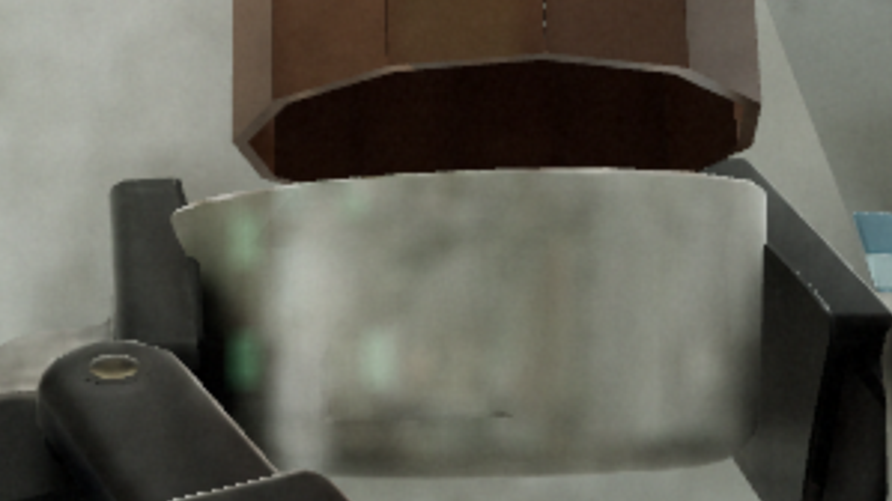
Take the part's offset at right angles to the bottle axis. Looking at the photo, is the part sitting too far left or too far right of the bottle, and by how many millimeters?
Too far left, 3.0 mm
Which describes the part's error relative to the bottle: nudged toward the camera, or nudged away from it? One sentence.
It's nudged away from the camera.
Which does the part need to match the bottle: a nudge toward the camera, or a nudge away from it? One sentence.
It needs a nudge toward the camera.
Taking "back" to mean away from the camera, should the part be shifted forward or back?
forward
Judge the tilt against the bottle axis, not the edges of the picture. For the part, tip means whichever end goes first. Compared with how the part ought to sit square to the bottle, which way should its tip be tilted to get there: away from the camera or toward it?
Away from the camera
